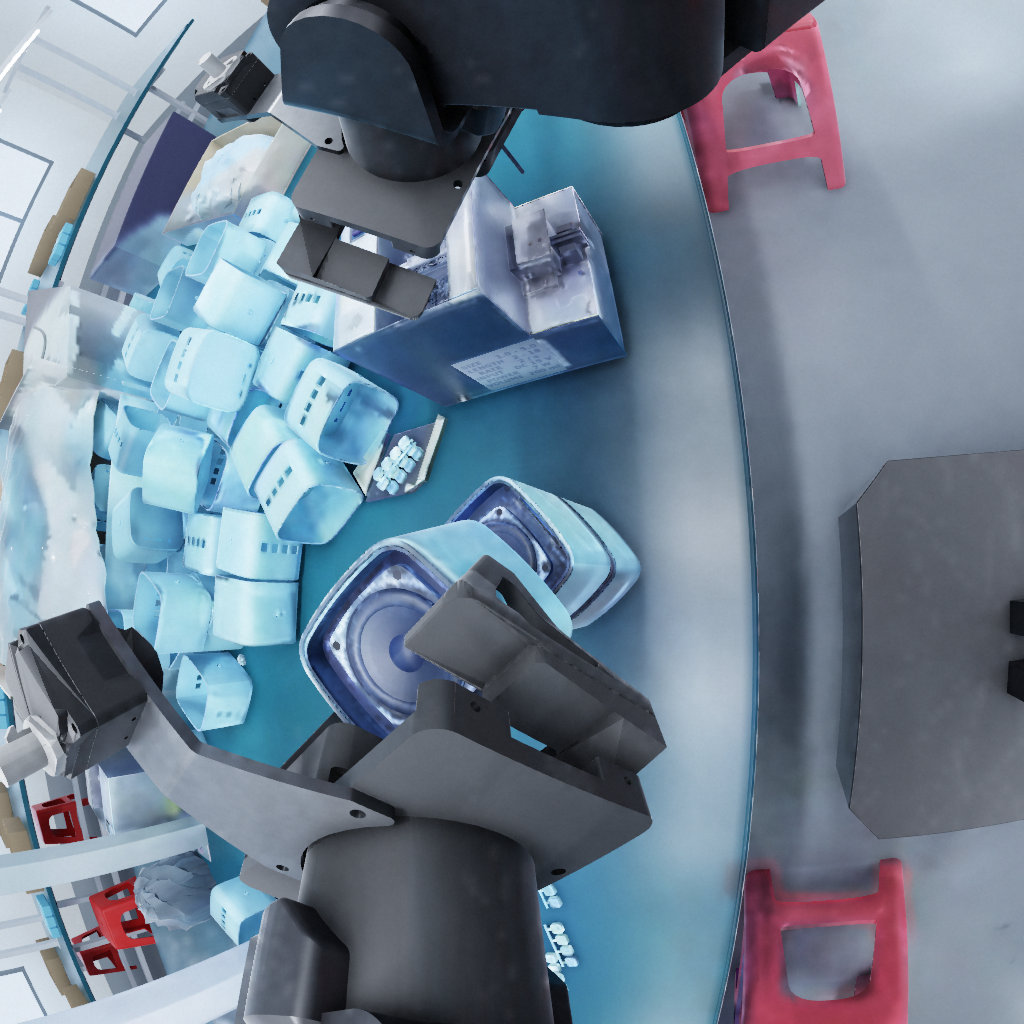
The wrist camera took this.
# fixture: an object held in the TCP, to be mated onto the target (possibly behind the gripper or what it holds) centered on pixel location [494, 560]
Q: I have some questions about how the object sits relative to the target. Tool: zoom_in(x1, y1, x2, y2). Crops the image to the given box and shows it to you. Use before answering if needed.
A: zoom_in(290, 400, 820, 930)
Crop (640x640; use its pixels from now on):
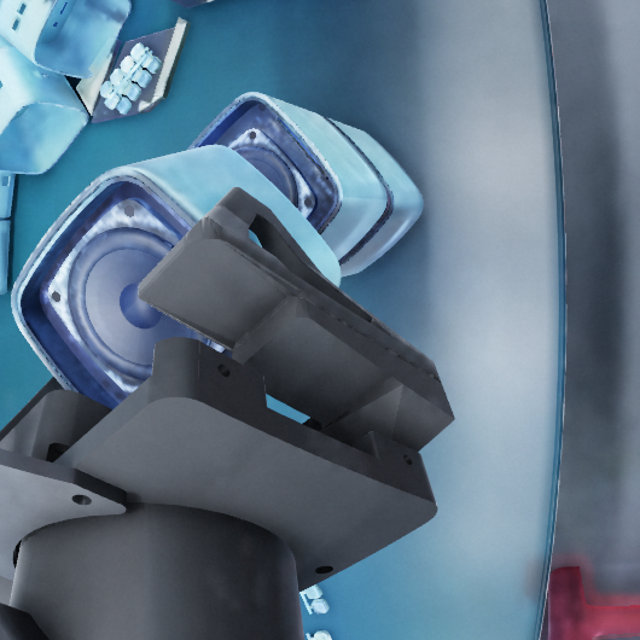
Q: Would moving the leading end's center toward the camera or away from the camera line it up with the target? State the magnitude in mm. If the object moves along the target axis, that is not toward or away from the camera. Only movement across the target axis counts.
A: away, 13.4 mm
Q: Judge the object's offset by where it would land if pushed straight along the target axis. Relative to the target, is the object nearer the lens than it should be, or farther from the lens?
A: Nearer
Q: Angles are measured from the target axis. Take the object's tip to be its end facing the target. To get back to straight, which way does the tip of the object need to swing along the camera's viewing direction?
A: Toward the camera
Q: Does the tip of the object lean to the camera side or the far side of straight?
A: It leans to the far side, by 8.6°.
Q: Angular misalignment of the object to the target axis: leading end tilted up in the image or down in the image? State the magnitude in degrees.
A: up, 12.1 degrees
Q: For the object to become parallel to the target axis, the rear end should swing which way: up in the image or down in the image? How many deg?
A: up, 12.1 degrees
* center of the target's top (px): [246, 193]
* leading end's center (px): [220, 266]
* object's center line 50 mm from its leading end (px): [156, 311]
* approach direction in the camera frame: [0.46, 0.12, 0.88]
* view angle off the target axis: 29.5 degrees
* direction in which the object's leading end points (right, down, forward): [0.31, -0.08, 0.95]
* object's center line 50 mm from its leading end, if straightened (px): [133, 276]
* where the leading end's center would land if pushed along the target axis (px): [275, 259]
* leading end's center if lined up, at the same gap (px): [189, 189]
